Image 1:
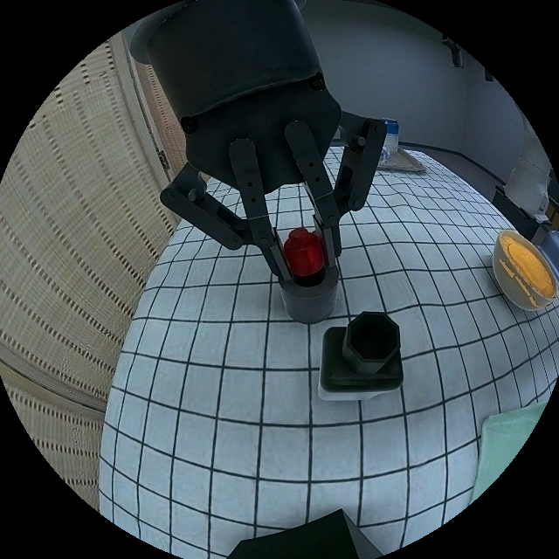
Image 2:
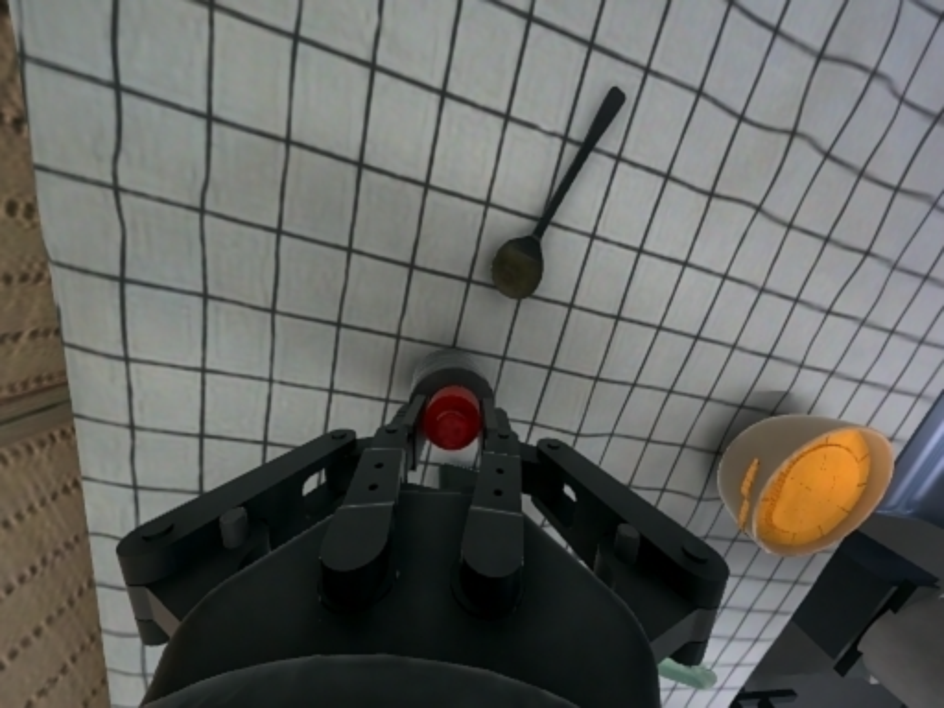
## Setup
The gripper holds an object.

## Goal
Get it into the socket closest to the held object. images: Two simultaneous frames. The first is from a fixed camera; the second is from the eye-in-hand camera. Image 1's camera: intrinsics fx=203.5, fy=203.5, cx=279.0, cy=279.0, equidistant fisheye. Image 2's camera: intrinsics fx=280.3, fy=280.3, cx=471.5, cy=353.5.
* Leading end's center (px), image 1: (307, 264)
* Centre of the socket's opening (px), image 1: (308, 272)
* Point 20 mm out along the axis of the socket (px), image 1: (307, 255)
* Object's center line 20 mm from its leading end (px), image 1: (301, 243)
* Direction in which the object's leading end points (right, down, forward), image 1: [0.31, 0.72, 0.62]
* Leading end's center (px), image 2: (454, 410)
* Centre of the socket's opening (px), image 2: (452, 408)
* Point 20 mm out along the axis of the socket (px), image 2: (455, 426)
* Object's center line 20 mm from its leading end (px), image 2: (451, 422)
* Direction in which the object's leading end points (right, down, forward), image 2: [0.00, -0.09, 1.00]
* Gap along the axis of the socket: 8 mm
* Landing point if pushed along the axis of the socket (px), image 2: (453, 404)
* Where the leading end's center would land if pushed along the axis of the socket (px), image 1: (307, 270)
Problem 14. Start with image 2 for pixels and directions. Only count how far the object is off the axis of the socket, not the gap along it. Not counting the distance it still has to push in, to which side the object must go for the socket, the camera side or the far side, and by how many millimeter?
To the far side, 3 mm.
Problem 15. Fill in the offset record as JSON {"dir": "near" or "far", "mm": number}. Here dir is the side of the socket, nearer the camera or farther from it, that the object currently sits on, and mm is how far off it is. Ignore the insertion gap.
{"dir": "near", "mm": 3}
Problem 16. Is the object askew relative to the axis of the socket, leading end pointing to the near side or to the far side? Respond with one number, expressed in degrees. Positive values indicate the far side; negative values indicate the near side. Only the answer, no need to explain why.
11
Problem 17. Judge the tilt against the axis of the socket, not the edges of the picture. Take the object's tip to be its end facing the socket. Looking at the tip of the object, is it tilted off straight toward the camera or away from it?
Away
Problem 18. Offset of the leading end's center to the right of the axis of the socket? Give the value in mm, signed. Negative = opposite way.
1
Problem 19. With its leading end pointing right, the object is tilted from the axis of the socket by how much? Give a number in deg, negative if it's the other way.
6
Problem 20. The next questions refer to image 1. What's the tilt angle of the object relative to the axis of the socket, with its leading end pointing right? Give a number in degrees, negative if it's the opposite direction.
10
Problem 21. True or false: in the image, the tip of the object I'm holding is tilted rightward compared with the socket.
True
